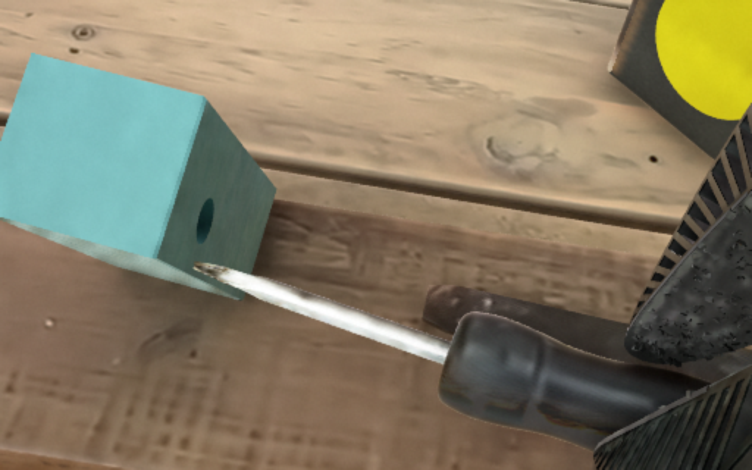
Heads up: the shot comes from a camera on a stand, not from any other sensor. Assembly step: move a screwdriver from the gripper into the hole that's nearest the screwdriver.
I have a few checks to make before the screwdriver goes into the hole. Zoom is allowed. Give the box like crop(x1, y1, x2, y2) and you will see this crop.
crop(120, 150, 390, 420)
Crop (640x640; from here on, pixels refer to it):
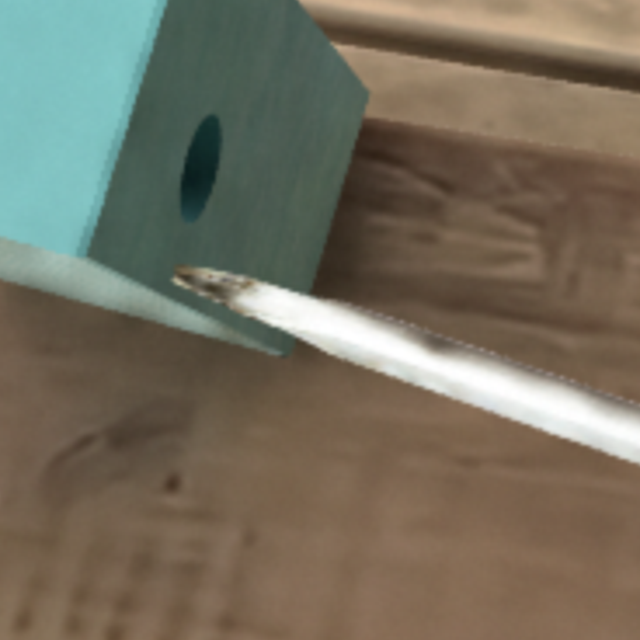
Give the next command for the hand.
Swing the screwdriver's back end 4° up in the image and 4° farther from the camera, pivoting on its leading end. Move the screwdriver 8.8 mm up in the image and 2.2 mm farther from the camera. Then push it straight in.
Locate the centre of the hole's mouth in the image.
[200, 169]
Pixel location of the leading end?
[173, 271]
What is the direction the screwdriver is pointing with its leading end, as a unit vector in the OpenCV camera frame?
[-0.93, -0.31, 0.18]
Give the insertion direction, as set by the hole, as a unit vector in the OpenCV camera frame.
[-0.96, -0.25, 0.11]
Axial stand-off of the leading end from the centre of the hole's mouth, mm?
0.8 mm
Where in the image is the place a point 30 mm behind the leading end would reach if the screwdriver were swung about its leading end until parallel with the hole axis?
[523, 367]
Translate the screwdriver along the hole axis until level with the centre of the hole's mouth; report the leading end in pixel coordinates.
[164, 269]
